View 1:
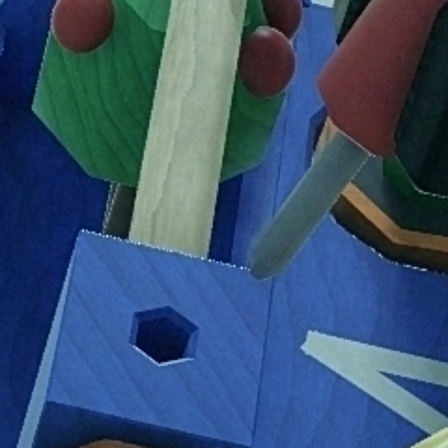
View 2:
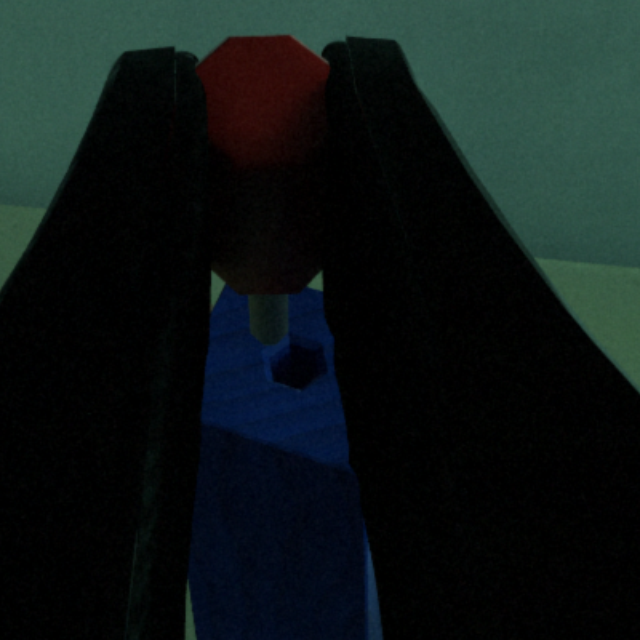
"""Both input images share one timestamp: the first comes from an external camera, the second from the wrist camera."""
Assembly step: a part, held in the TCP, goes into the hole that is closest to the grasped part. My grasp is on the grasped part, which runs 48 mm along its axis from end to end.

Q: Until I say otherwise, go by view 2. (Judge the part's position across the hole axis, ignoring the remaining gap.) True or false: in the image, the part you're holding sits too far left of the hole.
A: True
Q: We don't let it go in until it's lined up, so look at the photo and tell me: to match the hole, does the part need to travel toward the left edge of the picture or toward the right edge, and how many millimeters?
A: Toward the right edge, 3 mm
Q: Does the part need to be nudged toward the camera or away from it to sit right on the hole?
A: Away from it
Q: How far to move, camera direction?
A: 7 mm away from the camera.
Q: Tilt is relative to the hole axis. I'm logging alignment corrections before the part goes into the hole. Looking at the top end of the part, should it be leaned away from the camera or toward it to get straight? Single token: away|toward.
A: away
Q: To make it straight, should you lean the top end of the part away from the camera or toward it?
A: away
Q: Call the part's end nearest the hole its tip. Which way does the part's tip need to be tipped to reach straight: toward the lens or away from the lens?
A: Toward the lens, by 15.7°.
